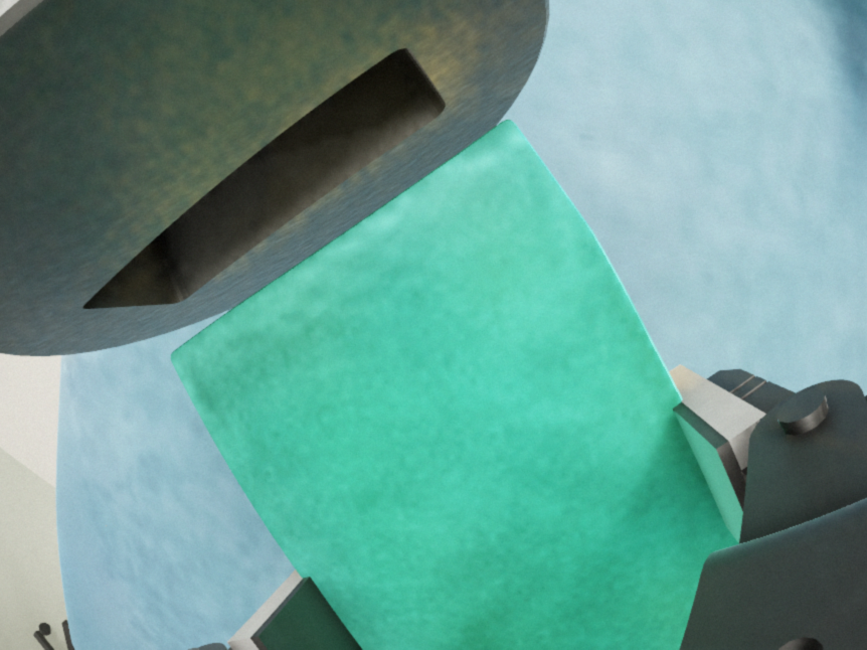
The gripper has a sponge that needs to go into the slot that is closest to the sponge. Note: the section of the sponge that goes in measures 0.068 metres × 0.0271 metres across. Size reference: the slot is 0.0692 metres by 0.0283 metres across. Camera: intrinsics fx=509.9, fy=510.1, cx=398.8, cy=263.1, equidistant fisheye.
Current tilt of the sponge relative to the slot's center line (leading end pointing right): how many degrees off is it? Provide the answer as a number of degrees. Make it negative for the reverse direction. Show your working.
Leading end at [345, 246]
50 mm back along its center line: [497, 500]
If it were straight, that would be at [494, 503]
The difference has a component of 4.1 px right
At about 6.0 px/mm, that's 4.1 / 6.0 = 0.7 mm
Its tail end leans asin(0.7 / 50) = 1° that way, so its leading end points left
So: -1
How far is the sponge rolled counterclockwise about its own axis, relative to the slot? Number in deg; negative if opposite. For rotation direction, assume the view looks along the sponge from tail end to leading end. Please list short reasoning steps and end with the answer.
Across its leading end, its midline runs from [208, 341] to [515, 134]
Matched to the slot, that would run from [210, 341] to [515, 133]
So it's rolled about 1° clockwise
So: -1
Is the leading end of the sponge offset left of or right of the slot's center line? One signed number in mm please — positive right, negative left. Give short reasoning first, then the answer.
Leading end at [345, 246], slot at [259, 205]
Gap along the axis ≈ 12.4 mm
Pushed straight in, it lands at [312, 186]
Its miss has a component of 55.8 px right
Scale that way ≈ 5.84 px/mm
Offset = 55.8 / 5.84 = 9.6 mm
So: 9.6
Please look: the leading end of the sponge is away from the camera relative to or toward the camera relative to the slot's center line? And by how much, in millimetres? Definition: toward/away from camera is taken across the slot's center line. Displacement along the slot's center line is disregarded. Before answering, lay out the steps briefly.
Leading end at [345, 246], slot at [259, 205]
Gap along the axis ≈ 12.4 mm
Pushed straight in, it lands at [312, 186]
Its miss has a component of 9.2 px away from the camera
Scale that way ≈ 2.24 px/mm
Offset = 9.2 / 2.24 = 4.1 mm
So: away, 4.1 mm
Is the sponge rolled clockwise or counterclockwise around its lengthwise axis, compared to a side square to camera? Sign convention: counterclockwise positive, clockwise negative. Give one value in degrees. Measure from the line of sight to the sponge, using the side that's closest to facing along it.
16
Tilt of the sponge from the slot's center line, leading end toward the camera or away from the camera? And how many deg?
toward, 1 degree
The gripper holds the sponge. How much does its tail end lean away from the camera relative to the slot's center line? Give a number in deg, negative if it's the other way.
1
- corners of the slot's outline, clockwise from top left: [80, 309], [407, 42], [450, 109], [180, 303]
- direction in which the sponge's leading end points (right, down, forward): [-0.51, -0.85, 0.16]
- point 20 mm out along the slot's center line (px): [313, 310]
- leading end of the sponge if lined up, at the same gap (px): [291, 268]
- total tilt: 1 degree
